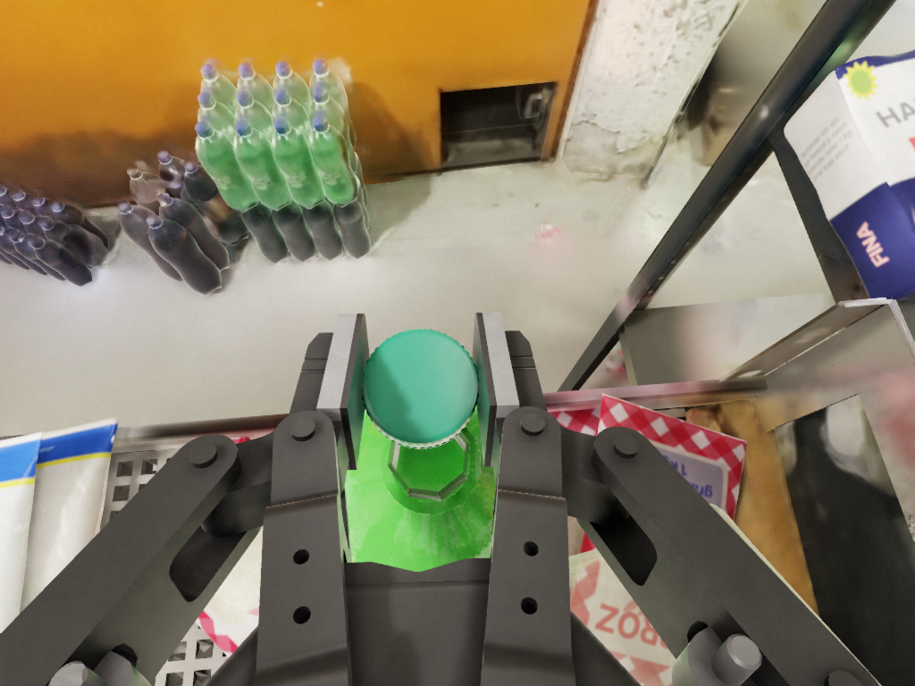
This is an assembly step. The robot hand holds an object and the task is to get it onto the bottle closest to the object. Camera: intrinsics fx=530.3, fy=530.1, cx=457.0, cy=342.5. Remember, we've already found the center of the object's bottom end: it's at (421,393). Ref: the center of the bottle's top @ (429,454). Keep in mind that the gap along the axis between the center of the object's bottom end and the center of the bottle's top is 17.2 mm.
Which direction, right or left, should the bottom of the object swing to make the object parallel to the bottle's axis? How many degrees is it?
Right, 2.4 degrees
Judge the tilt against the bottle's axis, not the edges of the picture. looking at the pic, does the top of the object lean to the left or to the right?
right
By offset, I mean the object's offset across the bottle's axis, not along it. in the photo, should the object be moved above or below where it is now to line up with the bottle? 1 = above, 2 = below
2
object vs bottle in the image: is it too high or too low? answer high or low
high
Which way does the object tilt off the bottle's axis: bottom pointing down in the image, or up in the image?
Up
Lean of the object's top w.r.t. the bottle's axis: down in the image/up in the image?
Down
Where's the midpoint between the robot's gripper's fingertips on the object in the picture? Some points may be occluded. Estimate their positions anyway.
(421,352)
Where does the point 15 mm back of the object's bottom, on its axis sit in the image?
(420,385)
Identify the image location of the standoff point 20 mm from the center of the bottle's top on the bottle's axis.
(426,440)
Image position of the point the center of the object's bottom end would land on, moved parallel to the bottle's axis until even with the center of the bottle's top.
(424,408)
